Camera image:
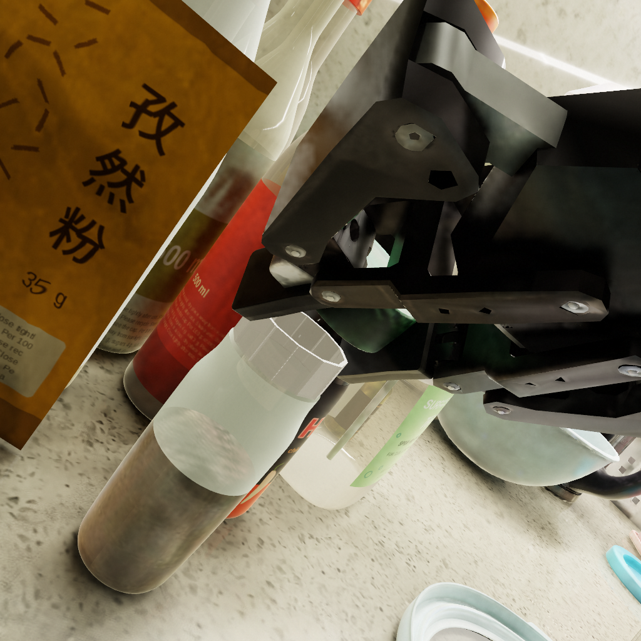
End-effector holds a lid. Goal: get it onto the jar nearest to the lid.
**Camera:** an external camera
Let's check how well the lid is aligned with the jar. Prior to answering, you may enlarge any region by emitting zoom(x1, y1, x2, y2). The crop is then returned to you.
zoom(230, 240, 440, 450)
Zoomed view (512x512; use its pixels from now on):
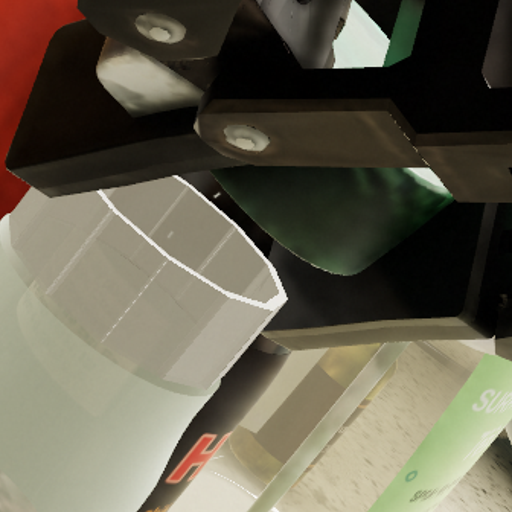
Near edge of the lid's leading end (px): [217, 189]
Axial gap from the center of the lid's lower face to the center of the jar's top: 0.0151 m
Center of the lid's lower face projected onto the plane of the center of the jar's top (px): [189, 232]
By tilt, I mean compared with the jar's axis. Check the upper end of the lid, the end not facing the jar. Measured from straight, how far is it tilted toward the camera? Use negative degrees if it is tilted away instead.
9°
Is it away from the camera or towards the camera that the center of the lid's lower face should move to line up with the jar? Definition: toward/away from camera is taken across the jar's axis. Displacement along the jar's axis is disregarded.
Away
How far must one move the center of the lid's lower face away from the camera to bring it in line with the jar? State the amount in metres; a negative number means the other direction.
0.0024
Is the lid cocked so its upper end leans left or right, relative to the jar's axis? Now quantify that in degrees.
Right, 11 degrees
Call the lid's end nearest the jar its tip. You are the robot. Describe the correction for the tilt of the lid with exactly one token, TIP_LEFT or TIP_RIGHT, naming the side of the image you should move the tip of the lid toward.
TIP_RIGHT
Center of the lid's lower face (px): [260, 144]
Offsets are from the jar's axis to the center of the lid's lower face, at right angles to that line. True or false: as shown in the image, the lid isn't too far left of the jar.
True
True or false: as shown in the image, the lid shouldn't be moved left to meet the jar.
False
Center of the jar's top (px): [180, 218]
